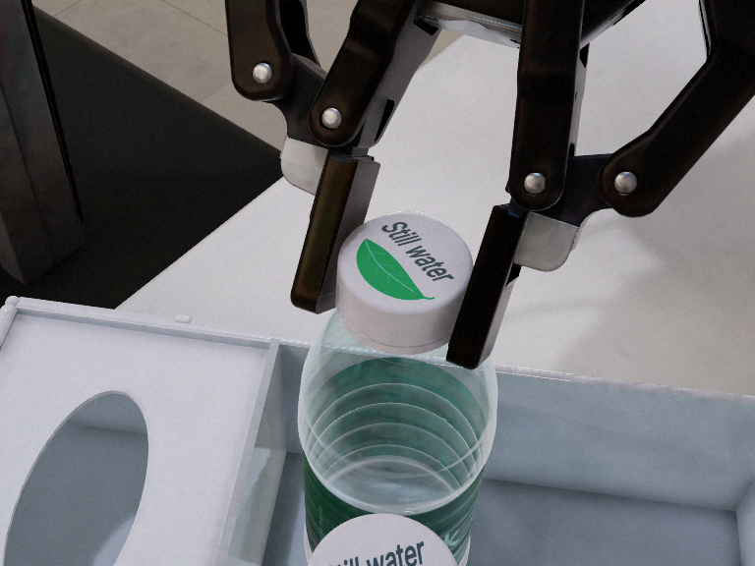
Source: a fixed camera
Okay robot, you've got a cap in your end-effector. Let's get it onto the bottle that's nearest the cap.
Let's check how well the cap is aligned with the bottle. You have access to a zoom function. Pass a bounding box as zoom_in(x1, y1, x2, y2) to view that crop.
zoom_in(250, 150, 650, 550)
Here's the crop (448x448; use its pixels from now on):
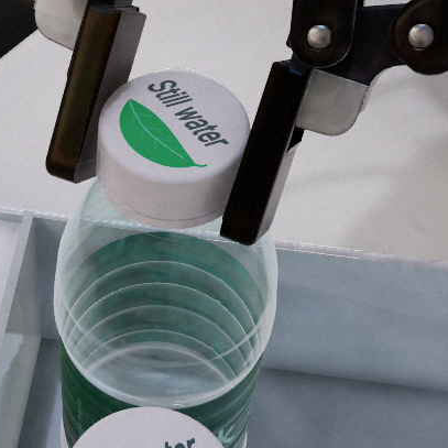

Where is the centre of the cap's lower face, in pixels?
(171, 170)

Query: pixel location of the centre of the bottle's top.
(180, 104)

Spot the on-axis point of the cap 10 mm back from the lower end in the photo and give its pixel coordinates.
(173, 139)

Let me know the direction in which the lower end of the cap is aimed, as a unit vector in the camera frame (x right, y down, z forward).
[-0.03, 0.66, 0.75]

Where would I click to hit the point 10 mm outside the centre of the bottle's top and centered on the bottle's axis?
(182, 74)

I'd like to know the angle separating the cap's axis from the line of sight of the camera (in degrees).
40

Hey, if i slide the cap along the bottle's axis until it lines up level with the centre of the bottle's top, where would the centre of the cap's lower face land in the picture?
(170, 177)

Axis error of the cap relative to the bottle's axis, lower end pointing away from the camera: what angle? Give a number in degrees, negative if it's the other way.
-1

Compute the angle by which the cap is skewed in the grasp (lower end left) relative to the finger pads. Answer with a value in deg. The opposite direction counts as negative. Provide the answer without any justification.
-1

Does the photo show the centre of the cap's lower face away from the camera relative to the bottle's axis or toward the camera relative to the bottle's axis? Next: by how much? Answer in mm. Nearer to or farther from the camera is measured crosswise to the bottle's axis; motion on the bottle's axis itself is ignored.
22 mm toward
